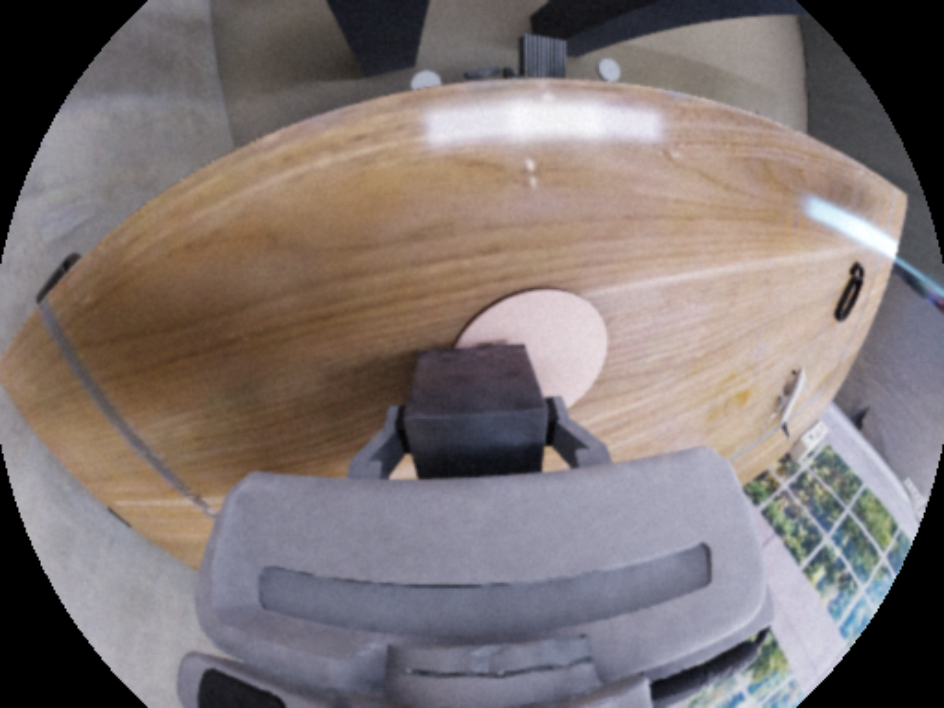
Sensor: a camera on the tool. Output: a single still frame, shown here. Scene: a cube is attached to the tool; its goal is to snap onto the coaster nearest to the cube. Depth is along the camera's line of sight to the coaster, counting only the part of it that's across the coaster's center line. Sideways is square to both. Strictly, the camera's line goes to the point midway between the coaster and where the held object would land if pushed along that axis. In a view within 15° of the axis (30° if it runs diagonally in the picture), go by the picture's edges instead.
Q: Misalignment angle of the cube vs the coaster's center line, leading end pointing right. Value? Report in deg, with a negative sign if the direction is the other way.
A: +7

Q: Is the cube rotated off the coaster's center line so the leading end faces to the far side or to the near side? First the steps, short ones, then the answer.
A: Leading end at [475, 392]
50 mm back along its center line: [478, 461]
If it were straight, that would be at [499, 468]
The difference has a component of 12.4 px to the near side
At about 1.34 px/mm, that's 12.4 / 1.34 = 9.3 mm
Its tail end leans asin(9.3 / 50) = 11° that way, so its leading end points to the far side
Answer: far side

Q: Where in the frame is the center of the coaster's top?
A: [532, 369]

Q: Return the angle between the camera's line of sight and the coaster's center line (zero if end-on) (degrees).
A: 44 degrees

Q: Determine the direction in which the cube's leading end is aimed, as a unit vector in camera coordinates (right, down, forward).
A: [-0.02, -0.47, 0.88]

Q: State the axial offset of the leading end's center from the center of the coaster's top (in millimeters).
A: 8.4 mm

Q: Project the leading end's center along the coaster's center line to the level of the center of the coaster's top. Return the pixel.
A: [471, 382]
